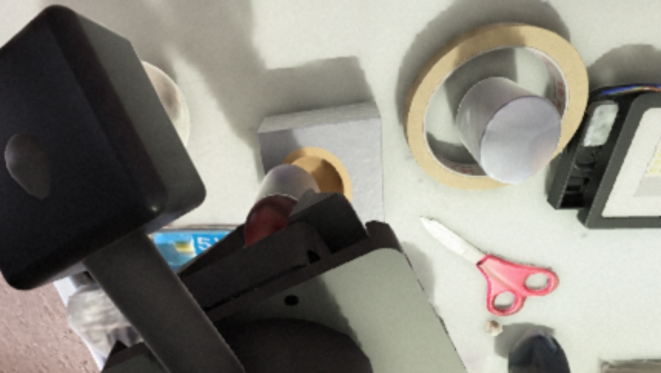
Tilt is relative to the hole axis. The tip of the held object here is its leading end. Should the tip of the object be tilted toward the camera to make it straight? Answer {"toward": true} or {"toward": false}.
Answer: {"toward": true}
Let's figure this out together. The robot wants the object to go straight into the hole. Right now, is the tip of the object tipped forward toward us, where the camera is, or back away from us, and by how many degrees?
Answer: Back away from us, 11 degrees.
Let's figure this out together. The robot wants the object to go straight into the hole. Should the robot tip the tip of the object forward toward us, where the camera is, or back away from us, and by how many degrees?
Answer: Forward toward us, 11 degrees.
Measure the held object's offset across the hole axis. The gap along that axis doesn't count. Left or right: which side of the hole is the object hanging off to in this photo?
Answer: left
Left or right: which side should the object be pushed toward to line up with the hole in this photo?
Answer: right
